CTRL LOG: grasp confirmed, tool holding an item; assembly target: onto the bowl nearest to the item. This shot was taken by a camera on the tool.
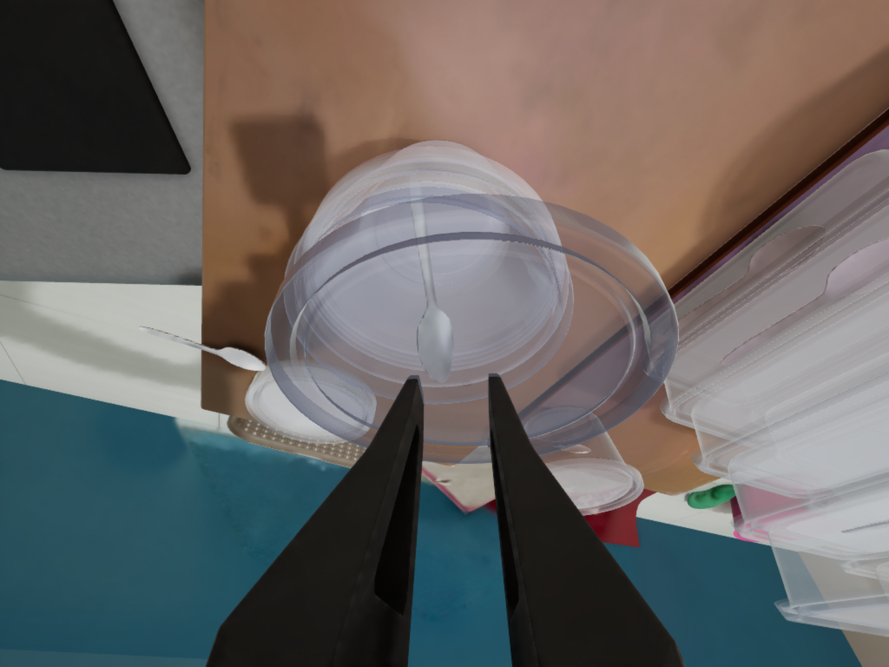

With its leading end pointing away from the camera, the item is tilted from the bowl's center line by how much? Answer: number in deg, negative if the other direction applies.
-3
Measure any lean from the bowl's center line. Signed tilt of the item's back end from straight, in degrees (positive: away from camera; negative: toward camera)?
+3°
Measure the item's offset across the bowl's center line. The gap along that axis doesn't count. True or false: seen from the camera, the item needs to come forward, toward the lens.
False
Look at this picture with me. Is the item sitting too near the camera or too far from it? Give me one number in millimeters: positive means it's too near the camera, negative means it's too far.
+15.4 mm
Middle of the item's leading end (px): (466, 367)
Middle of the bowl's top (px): (428, 326)
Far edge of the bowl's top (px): (430, 405)
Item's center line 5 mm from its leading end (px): (466, 380)
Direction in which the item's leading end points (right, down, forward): [0.02, -0.75, 0.66]
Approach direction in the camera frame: [0.02, -0.72, 0.69]
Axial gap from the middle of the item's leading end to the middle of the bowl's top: 33.6 mm
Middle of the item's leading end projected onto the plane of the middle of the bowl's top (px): (464, 299)
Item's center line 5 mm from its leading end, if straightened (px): (466, 380)
